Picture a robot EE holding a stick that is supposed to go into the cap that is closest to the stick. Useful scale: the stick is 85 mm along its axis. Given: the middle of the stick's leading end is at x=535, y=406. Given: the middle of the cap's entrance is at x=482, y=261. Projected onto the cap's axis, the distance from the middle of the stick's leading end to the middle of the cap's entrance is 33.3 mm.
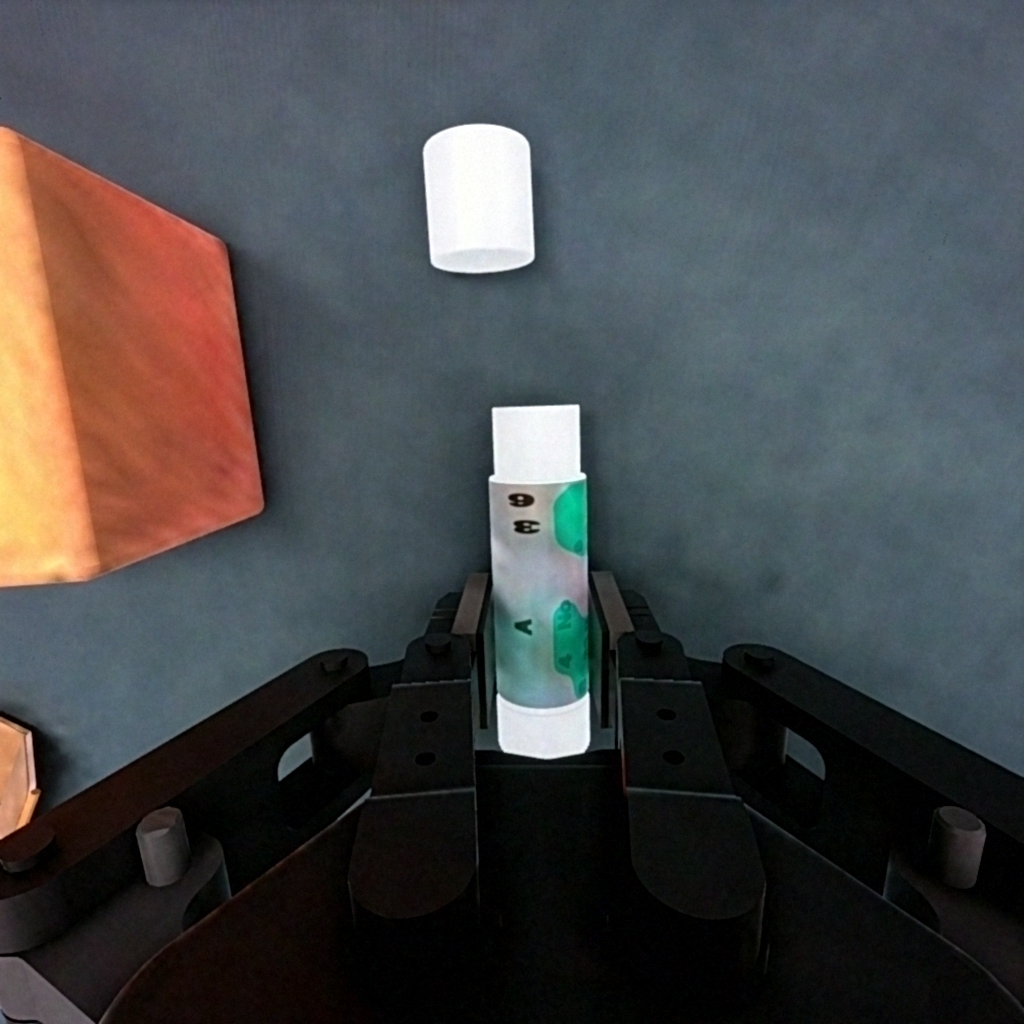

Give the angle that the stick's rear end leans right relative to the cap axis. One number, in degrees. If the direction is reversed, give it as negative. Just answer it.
-1
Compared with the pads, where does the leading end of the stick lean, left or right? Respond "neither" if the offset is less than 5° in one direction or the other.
neither
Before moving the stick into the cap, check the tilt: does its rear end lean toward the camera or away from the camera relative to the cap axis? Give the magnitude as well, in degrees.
0°
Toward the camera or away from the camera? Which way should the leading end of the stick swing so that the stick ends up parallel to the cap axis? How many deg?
0°
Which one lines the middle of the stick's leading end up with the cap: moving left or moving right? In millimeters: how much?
Left, 10.5 mm
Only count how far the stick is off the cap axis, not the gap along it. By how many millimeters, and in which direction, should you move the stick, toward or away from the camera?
2.3 mm away from the camera
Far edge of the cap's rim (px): x=484, y=271
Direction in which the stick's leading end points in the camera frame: [-0.03, -0.98, -0.17]
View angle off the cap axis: 77°
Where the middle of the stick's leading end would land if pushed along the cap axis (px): x=528, y=256
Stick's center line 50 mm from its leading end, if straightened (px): x=544, y=611
